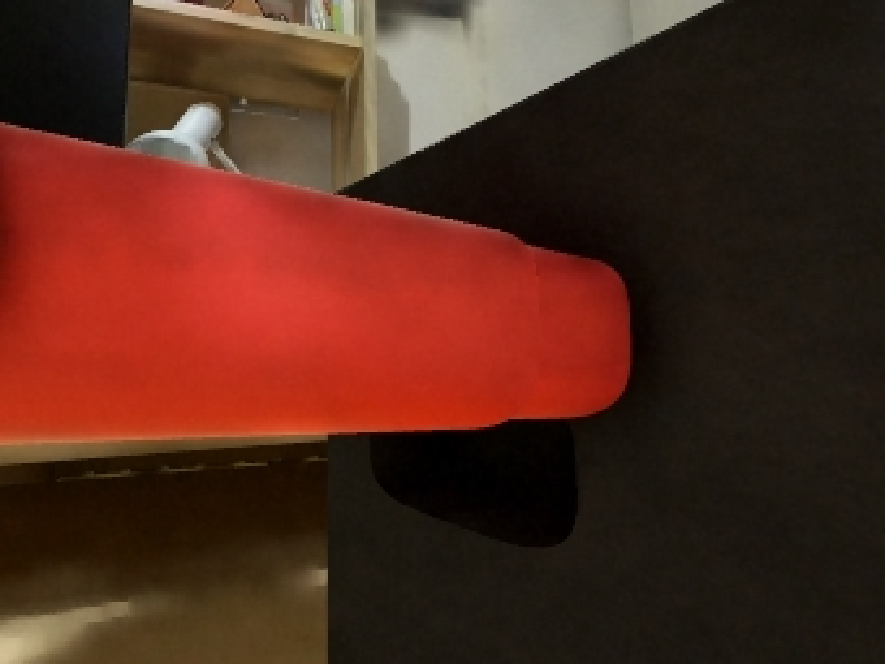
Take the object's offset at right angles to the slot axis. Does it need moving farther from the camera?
Yes.
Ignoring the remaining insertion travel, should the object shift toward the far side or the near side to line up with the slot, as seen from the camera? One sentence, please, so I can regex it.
It should shift toward the far side.
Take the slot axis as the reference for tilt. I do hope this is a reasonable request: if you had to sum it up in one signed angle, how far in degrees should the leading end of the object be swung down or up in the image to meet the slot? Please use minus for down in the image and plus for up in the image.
+4°
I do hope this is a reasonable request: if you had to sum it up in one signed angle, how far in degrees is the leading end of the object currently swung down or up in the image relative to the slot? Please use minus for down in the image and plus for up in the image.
-4°
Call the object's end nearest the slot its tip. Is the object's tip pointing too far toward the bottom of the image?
Yes
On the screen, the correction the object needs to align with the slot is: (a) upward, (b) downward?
(b) downward
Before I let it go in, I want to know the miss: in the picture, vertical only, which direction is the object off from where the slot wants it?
Up
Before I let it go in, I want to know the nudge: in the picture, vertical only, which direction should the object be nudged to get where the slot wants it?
Down
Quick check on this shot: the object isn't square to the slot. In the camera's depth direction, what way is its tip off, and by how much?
Toward the camera, 3°
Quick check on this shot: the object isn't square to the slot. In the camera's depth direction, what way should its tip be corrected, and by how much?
Away from the camera, 3°
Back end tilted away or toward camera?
away
